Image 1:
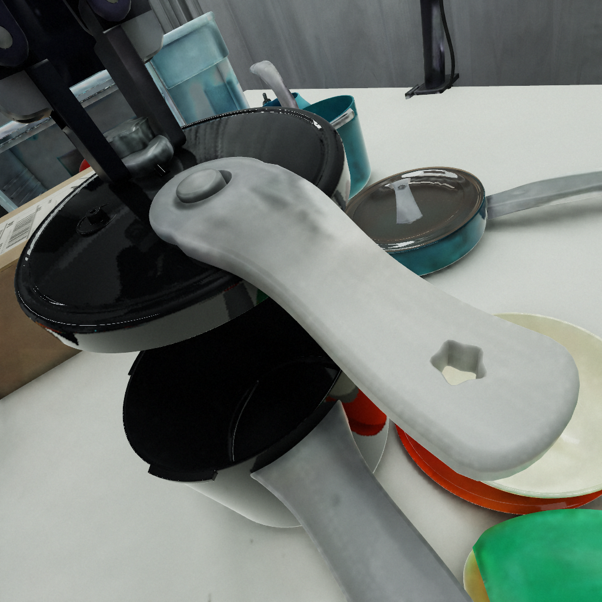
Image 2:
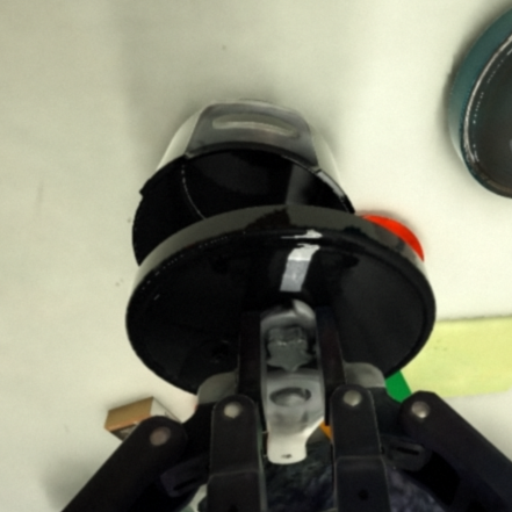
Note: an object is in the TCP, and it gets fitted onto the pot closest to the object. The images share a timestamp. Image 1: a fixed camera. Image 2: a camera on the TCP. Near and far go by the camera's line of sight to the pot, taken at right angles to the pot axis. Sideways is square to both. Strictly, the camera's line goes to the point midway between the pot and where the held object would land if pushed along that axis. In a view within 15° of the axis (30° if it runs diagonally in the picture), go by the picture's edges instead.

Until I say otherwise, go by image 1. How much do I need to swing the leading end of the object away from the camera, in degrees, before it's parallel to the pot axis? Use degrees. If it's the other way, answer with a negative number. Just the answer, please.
-9.0
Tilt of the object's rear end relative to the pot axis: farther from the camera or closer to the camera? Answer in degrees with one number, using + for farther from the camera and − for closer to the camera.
-9.0
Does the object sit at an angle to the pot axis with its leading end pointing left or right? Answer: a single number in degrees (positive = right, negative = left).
-1.3
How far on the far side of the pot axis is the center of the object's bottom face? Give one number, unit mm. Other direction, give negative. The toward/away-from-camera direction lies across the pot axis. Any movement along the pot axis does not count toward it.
+9
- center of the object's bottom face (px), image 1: [191, 215]
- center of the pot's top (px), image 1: [232, 342]
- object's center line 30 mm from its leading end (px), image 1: [144, 140]
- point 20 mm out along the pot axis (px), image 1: [209, 313]
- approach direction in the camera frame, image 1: [0.37, 0.69, 0.62]
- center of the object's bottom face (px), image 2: [287, 317]
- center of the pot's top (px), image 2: [249, 254]
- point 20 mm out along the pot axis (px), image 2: [248, 279]
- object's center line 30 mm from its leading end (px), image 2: [290, 380]
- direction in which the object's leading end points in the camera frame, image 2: [-0.11, -0.78, 0.62]
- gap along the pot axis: 55 mm
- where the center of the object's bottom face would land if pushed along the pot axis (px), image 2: [284, 243]
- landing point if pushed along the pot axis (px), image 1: [255, 311]
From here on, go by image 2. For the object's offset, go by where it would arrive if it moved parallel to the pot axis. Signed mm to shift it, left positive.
18 mm
